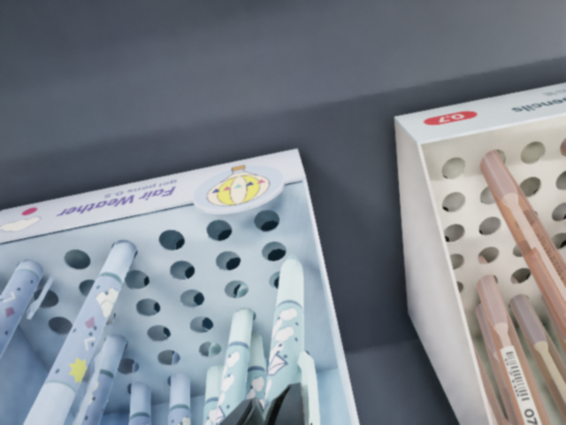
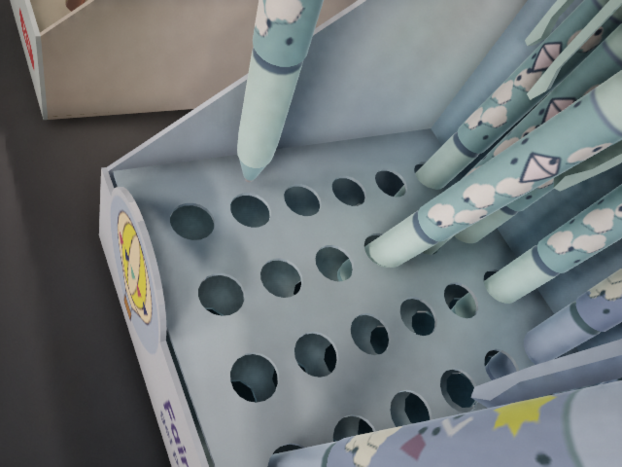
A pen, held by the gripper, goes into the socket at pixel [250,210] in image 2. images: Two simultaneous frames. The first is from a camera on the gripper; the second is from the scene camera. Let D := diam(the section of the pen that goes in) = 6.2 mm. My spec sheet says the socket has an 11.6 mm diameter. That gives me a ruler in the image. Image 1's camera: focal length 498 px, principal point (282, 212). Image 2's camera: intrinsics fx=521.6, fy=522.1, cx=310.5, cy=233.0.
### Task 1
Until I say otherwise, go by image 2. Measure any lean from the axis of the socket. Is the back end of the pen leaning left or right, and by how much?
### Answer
Left, 4°

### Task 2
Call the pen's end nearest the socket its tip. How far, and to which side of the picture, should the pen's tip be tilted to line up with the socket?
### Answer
4° to the left

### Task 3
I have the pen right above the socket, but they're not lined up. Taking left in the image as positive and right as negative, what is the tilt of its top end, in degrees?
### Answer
4°

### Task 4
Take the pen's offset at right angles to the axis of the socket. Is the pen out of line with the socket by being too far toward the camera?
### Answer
No

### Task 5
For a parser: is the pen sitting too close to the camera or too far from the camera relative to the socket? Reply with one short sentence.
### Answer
It is too far from the camera.

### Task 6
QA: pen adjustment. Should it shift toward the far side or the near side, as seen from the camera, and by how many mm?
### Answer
Near side, 7 mm

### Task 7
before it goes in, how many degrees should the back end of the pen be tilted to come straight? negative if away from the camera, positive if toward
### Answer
-11°

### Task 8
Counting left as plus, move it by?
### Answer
-4 mm

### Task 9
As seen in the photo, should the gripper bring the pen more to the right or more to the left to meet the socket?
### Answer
It should bring it more to the right.
